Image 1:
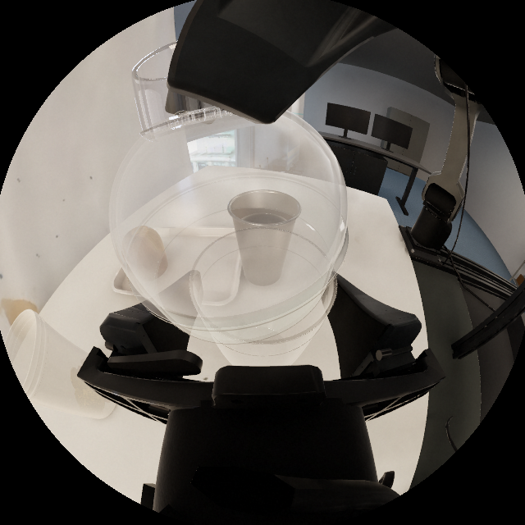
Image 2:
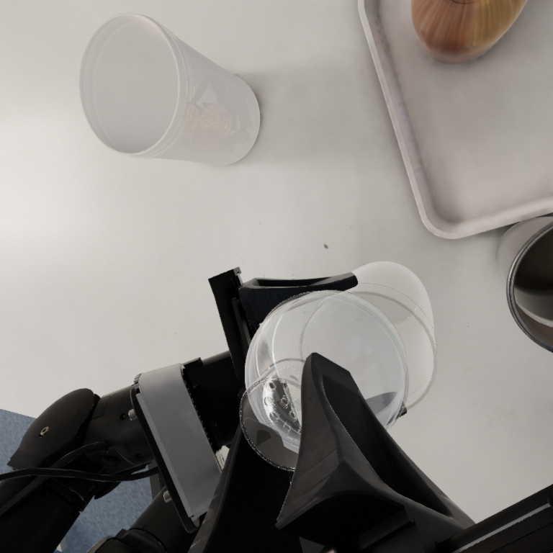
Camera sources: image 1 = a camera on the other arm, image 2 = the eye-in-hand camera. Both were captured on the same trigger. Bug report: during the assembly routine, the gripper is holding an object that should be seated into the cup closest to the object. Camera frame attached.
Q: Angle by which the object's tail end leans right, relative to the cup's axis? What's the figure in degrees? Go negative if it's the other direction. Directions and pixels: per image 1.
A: -5

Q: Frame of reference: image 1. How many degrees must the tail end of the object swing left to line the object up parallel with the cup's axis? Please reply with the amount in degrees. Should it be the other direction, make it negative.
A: -5

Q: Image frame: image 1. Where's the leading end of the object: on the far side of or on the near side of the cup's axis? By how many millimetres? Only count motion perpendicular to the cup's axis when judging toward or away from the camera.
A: 9.5 mm to the near side

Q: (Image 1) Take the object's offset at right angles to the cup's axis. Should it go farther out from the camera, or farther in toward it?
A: Farther out from the camera, 9.5 mm.

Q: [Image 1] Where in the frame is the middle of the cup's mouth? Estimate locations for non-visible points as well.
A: (263, 271)

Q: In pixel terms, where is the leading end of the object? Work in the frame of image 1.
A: (237, 254)

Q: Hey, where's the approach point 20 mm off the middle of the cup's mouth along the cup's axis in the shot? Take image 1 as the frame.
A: (264, 244)

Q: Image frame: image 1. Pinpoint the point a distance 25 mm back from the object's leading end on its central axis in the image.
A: (227, 204)

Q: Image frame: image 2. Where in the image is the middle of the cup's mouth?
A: (363, 356)

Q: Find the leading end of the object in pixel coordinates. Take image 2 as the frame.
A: (333, 357)

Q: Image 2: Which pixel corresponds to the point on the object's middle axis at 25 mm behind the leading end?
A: (321, 374)

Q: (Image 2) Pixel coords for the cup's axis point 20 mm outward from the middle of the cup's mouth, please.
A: (358, 370)

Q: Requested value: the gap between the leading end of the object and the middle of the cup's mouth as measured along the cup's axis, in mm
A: 23.1

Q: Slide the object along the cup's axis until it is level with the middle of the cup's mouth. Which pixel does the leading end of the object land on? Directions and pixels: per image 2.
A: (341, 342)

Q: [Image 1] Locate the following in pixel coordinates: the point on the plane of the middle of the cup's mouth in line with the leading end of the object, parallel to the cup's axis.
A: (241, 285)

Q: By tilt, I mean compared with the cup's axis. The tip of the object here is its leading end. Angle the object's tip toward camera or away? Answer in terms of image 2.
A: toward

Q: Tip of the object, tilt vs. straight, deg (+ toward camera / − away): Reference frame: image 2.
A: -3°

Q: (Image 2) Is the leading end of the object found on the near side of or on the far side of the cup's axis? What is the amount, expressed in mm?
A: 2.3 mm to the near side

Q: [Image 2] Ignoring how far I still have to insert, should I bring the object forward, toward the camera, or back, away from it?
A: I should bring it back.
